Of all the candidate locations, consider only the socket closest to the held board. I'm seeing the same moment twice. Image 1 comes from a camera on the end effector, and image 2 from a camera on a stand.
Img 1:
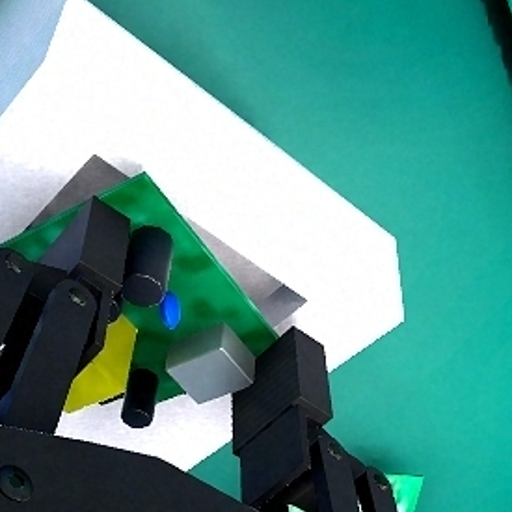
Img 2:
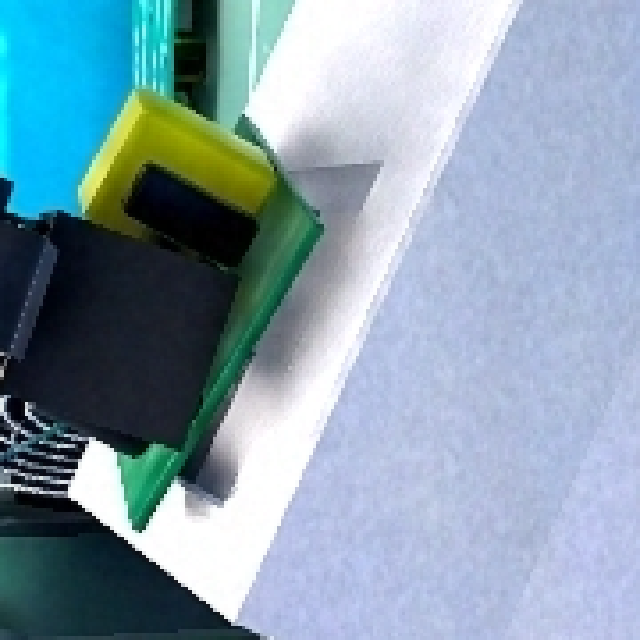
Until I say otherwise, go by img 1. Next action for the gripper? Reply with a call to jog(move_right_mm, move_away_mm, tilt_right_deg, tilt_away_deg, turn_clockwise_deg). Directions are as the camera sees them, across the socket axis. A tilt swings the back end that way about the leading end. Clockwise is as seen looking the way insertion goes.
jog(0.1, 0.4, 1, 0, -17)
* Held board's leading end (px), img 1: x=142, y=302
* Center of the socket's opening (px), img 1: x=145, y=288
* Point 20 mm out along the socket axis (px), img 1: x=132, y=365
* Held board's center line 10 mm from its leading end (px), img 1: x=134, y=340
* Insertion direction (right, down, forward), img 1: [0.07, -0.71, 0.70]
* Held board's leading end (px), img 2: x=201, y=308
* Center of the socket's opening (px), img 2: x=236, y=322
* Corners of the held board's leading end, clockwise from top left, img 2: x=252, y=118, x=326, y=228, x=141, y=535, x=106, y=370
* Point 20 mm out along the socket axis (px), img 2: x=74, y=242
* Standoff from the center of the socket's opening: 4.2 mm
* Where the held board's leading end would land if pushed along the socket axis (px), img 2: x=235, y=325
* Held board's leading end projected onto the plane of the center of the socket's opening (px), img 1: x=145, y=286
